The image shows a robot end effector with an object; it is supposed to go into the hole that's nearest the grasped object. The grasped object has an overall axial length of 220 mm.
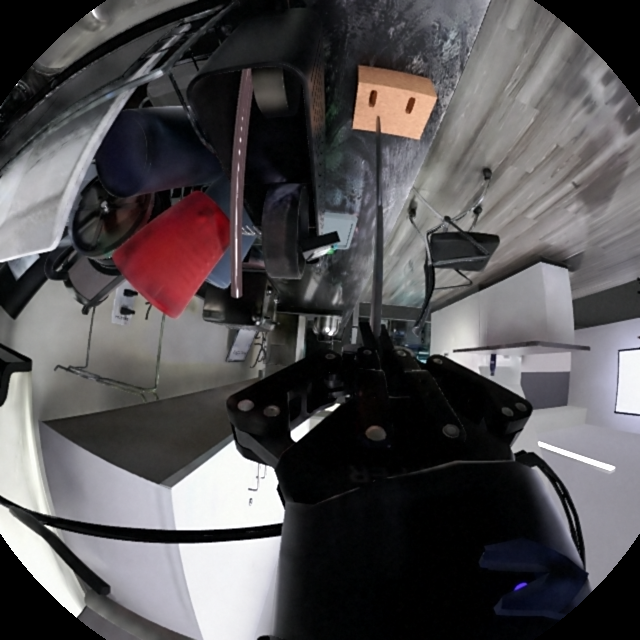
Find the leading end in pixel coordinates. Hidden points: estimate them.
[377, 117]
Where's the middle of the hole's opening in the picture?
[372, 98]
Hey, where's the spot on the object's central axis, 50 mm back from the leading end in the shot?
[379, 155]
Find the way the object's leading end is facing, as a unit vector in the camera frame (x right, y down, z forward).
[0.09, -0.99, 0.13]
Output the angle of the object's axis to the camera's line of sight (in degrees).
38°
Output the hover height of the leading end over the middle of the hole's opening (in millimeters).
29 mm
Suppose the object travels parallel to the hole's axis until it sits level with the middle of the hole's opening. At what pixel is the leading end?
[376, 101]
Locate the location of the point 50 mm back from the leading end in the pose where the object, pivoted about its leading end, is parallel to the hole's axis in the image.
[379, 154]
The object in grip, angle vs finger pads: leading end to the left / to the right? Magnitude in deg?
Right, 2°
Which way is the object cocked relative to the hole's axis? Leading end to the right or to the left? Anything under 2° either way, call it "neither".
neither
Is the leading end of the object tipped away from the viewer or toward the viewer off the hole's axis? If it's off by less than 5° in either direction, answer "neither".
neither
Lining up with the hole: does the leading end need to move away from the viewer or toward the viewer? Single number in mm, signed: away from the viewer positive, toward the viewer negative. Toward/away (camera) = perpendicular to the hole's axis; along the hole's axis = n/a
-3
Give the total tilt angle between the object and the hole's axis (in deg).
0°
